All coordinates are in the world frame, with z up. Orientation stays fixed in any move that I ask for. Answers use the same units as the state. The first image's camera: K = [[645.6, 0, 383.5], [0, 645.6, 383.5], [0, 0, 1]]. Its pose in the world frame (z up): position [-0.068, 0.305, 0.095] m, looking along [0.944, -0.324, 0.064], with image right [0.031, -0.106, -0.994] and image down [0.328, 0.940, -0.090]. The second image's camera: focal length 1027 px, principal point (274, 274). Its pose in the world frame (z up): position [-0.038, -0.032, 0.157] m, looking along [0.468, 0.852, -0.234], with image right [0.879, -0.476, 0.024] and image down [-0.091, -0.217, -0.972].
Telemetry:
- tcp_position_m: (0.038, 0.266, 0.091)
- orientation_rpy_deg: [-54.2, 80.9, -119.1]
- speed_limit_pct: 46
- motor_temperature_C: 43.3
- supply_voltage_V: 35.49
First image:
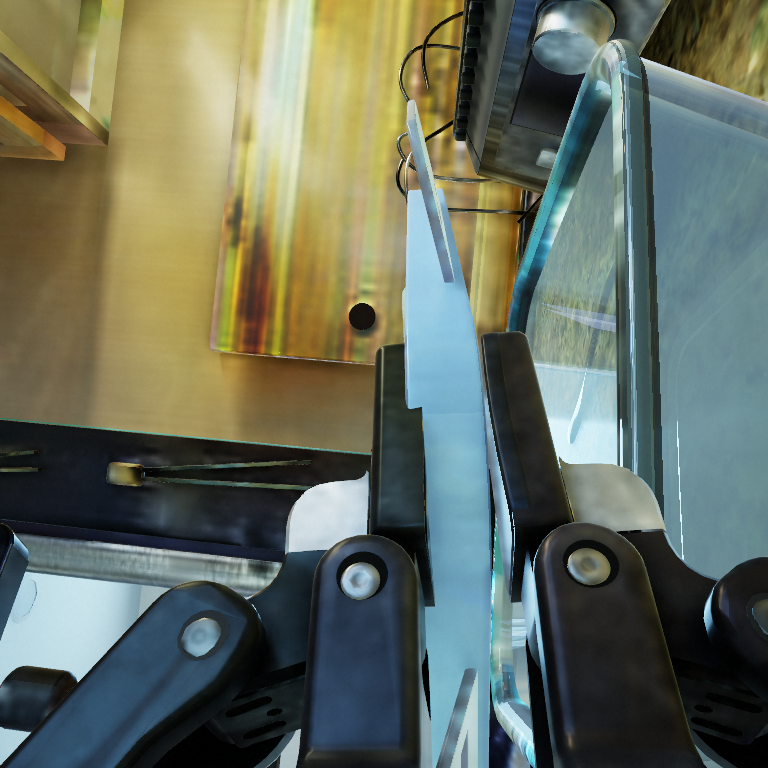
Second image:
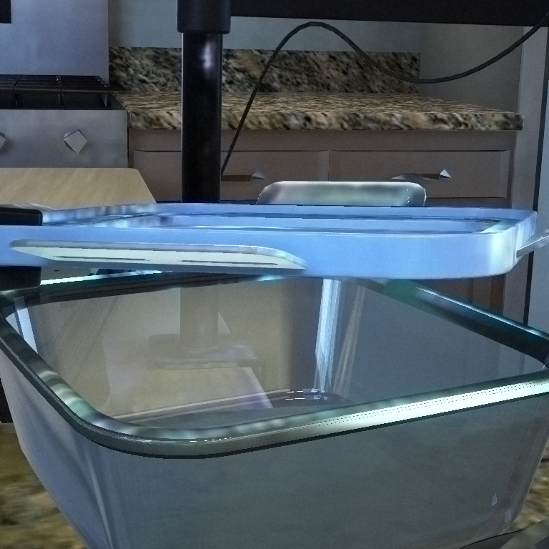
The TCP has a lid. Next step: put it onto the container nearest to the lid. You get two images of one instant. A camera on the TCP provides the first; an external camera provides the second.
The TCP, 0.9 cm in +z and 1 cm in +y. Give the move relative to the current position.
(0.000, 0.010, 0.009)
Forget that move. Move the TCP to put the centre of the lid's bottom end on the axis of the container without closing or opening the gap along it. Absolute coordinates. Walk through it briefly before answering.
Now at (0.038, 0.266, 0.091)
Move by (-0.014, -0.020, 0.000)
x: 0.038 - 0.014 = 0.024
y: 0.266 - 0.020 = 0.246
z: 0.091 + 0.000 = 0.091
=> (0.024, 0.246, 0.091)
